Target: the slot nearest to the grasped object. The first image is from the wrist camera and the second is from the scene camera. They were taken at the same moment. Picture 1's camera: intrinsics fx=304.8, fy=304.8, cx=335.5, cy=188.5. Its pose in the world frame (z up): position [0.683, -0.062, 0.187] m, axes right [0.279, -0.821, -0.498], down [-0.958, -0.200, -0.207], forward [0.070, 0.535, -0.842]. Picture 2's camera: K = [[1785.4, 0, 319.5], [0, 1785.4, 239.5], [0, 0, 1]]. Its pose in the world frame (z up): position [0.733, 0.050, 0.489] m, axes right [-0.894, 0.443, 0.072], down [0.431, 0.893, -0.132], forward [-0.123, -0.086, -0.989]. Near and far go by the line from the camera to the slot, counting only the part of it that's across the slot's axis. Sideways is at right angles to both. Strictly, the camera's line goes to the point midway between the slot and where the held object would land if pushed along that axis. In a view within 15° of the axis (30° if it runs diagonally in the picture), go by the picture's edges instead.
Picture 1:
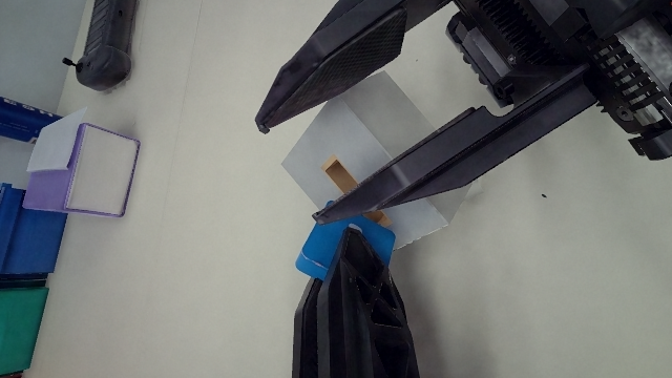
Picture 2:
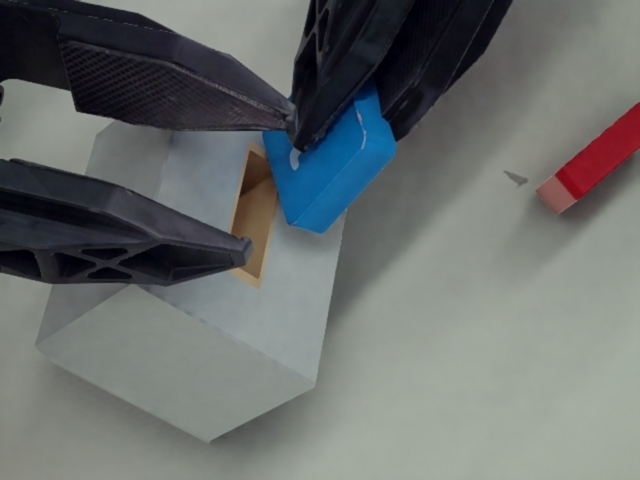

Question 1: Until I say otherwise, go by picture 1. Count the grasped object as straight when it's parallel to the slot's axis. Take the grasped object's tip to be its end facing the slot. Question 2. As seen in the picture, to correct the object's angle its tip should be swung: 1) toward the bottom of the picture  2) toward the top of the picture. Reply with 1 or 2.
1
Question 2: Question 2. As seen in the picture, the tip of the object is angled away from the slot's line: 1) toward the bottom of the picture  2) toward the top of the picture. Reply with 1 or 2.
2
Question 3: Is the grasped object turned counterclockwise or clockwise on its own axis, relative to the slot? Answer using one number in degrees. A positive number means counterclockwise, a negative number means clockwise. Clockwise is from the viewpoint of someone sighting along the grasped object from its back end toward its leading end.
16
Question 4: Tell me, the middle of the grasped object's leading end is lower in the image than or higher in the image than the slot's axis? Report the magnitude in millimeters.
lower, 9.7 mm
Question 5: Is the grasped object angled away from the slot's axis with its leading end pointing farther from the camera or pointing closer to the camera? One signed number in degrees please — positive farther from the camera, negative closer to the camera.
5
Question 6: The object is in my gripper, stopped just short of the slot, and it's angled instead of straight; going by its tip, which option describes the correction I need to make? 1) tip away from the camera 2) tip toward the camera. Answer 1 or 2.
2
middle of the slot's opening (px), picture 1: (355, 194)
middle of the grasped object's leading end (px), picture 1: (359, 222)
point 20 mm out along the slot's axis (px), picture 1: (328, 218)
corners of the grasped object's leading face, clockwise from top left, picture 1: (330, 198), (396, 233), (386, 244), (323, 211)
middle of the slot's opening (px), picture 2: (254, 213)
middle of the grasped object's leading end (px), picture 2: (289, 184)
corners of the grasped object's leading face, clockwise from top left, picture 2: (259, 131), (290, 141), (319, 238), (287, 229)
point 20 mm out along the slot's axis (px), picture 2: (307, 179)
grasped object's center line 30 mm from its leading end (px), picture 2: (361, 101)
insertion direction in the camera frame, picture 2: [-0.63, 0.38, 0.68]
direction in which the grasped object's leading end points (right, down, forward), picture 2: [-0.57, 0.61, 0.55]
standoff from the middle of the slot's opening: 3.9 mm
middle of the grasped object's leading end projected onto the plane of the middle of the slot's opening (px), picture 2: (278, 190)
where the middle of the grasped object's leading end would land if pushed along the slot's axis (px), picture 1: (363, 217)
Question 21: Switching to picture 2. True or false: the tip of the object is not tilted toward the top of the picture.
True
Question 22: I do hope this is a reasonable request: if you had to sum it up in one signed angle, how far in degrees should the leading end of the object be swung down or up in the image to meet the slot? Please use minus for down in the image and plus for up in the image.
+13°
